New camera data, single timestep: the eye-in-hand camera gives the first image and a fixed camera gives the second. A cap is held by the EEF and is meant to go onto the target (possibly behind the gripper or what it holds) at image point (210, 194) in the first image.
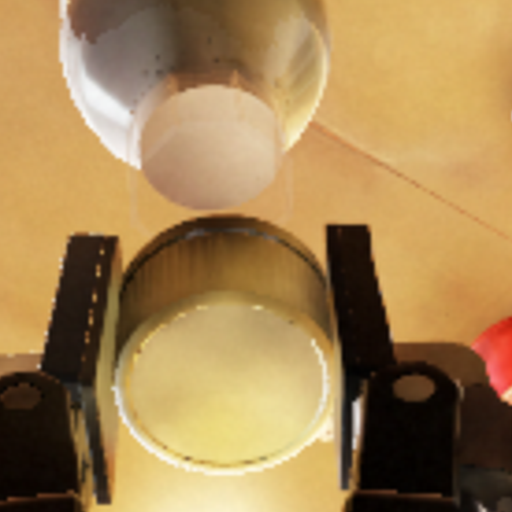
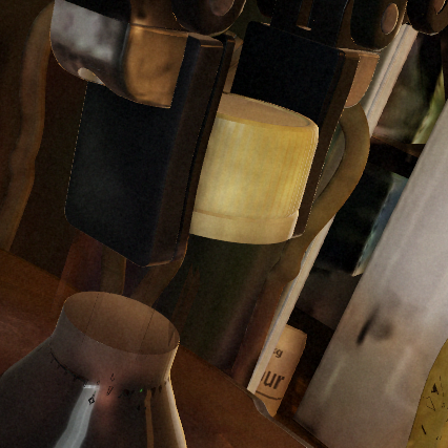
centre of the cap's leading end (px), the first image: (224, 310)
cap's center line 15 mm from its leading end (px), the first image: (226, 366)
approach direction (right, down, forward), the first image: [-0.07, -0.46, 0.88]
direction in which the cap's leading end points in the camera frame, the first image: [-0.01, -0.36, 0.93]
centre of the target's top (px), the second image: (138, 254)
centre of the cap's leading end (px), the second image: (205, 210)
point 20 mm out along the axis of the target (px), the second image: (170, 162)
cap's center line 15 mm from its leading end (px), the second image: (224, 131)
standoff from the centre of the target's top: 15 mm
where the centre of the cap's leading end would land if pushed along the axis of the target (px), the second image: (178, 282)
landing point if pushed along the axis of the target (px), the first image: (216, 251)

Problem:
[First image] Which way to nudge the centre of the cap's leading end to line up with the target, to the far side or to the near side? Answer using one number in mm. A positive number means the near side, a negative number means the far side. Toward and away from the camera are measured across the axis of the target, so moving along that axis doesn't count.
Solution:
11

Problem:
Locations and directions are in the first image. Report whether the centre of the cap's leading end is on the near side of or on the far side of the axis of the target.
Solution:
far side

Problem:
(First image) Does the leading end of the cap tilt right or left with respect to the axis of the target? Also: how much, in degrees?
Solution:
3° right

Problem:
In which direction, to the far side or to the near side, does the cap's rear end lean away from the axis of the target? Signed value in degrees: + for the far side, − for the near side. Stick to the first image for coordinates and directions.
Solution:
-7
